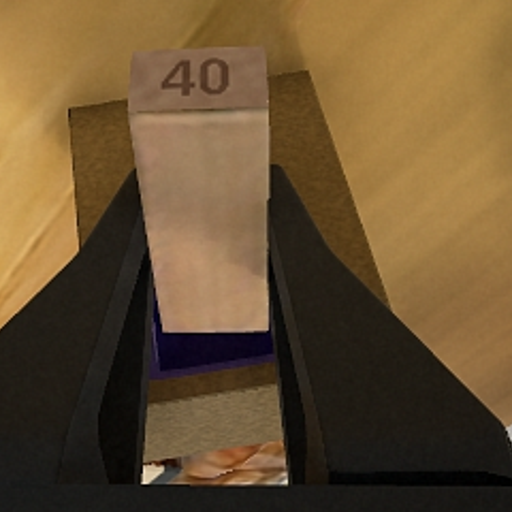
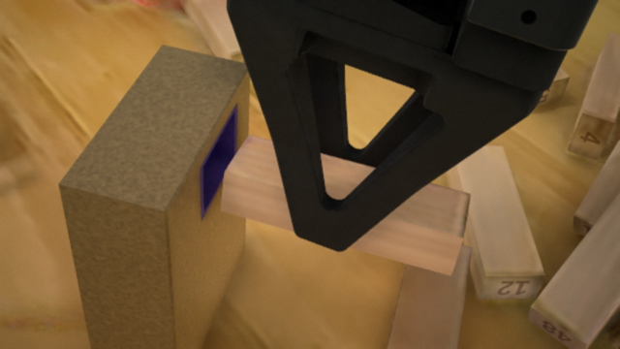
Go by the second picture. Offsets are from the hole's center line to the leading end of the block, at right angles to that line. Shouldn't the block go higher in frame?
Yes

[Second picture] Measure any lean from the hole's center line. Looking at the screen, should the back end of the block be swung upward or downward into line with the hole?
upward

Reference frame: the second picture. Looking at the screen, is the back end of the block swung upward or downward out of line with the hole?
downward

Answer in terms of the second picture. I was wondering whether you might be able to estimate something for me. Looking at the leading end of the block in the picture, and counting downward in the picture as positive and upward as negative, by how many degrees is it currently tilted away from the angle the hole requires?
-1.5°
